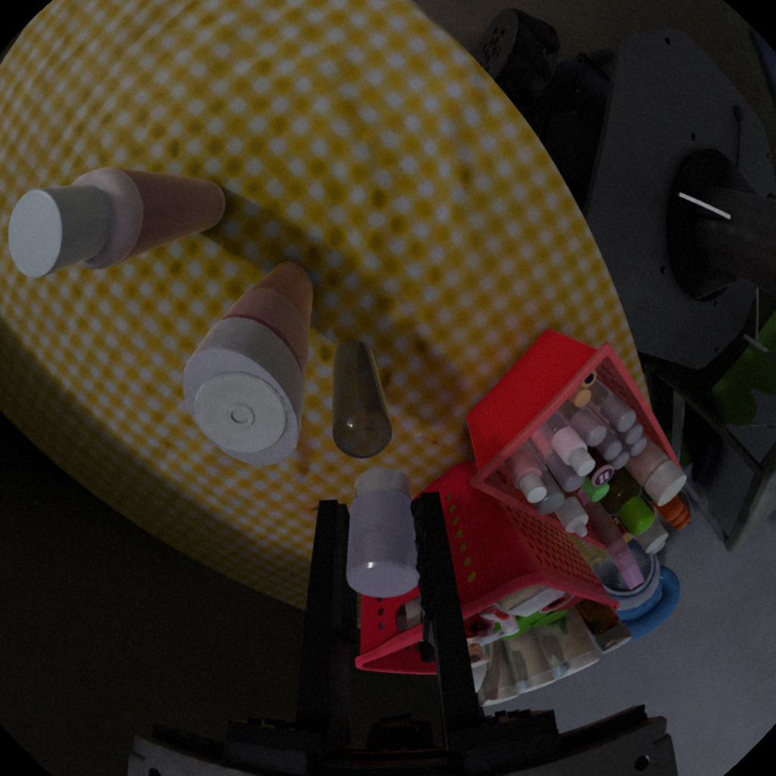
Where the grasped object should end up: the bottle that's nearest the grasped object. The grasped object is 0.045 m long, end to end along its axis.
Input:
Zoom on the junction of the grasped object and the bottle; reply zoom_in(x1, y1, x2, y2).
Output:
zoom_in(270, 390, 510, 630)
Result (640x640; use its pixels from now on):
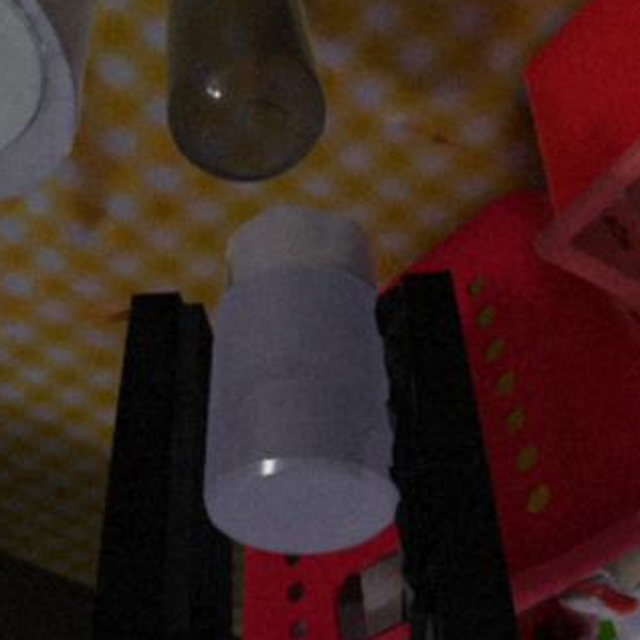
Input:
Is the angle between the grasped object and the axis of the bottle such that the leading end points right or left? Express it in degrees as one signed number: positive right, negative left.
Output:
+7
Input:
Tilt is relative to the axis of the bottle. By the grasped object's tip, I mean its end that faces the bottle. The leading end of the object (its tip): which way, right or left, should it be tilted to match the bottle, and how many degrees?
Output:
Left, 7°
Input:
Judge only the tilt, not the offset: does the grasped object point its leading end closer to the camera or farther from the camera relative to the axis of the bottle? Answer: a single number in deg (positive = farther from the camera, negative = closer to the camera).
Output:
+2
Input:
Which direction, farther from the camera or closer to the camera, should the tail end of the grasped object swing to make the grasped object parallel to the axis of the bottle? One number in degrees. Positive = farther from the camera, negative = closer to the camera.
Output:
+2
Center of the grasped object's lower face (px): (300, 260)
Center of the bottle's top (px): (251, 143)
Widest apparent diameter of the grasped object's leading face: 149 px
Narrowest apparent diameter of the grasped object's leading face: 103 px
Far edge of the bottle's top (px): (257, 180)
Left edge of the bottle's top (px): (201, 151)
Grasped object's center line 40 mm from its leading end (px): (301, 482)
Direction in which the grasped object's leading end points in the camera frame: [-0.01, -0.49, 0.87]
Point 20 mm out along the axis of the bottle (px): (261, 219)
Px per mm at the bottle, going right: 5.5
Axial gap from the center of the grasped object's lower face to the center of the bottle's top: 32 mm
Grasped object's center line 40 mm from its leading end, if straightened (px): (341, 482)
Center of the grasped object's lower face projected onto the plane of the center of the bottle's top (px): (278, 132)
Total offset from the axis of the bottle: 6 mm
